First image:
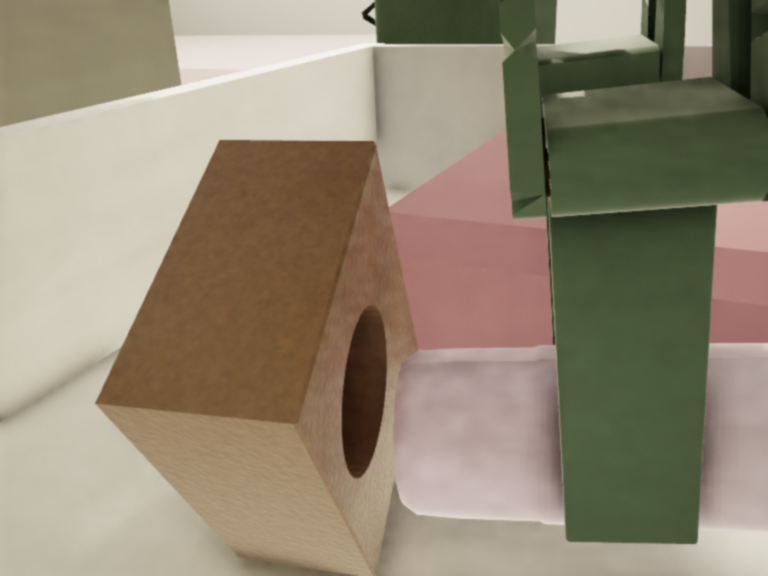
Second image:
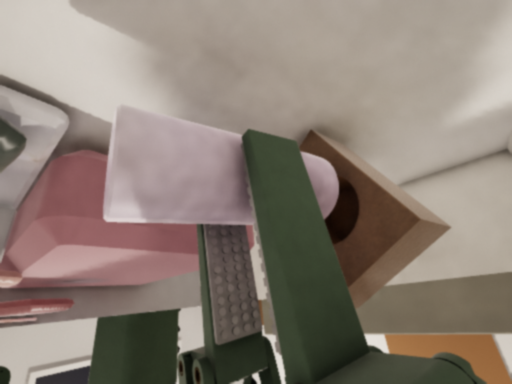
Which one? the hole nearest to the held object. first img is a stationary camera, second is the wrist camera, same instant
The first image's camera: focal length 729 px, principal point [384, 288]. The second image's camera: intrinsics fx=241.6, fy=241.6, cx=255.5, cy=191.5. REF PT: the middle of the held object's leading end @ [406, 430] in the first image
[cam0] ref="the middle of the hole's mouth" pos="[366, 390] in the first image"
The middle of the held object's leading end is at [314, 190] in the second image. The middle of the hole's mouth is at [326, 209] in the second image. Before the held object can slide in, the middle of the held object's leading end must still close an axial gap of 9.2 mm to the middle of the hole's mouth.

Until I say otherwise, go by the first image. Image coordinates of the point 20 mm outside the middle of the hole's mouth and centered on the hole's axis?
[454, 398]
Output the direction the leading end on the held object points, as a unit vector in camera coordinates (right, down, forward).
[-0.98, 0.03, 0.20]
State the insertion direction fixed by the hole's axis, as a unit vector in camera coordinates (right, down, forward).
[-0.97, -0.05, 0.23]
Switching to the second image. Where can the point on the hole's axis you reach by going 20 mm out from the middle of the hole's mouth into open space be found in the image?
[301, 204]
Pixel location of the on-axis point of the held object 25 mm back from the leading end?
[278, 185]
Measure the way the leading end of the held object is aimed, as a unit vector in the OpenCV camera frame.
[0.83, 0.09, 0.55]
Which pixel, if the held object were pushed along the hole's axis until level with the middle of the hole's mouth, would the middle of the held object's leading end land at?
[324, 193]
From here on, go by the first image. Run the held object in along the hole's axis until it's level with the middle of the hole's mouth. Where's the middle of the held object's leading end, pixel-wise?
[367, 426]
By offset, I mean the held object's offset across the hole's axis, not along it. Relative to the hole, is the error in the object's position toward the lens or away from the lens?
Away from the lens
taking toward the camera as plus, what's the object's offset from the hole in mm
-3.7 mm
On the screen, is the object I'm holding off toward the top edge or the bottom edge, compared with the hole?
bottom
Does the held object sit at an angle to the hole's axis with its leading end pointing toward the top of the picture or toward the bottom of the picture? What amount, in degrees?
5 degrees down
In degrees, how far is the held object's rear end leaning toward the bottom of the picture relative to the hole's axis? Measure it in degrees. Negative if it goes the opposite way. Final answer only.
-5
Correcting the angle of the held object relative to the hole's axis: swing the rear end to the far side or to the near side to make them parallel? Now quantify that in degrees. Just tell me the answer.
1 degree to the near side
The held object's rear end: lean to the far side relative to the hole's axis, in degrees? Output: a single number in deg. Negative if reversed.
+1
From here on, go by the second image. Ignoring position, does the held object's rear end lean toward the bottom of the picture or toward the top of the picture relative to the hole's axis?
down
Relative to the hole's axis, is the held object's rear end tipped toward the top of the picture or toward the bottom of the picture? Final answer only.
down
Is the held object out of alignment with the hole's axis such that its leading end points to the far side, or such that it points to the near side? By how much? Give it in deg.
1 degree to the near side
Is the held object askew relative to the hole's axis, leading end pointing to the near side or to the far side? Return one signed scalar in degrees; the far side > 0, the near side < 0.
-1
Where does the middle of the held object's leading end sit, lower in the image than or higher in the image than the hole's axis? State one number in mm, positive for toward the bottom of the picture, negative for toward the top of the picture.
-8.3
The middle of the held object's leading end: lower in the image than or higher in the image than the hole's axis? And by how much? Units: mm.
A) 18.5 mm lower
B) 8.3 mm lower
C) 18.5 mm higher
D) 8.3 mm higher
D
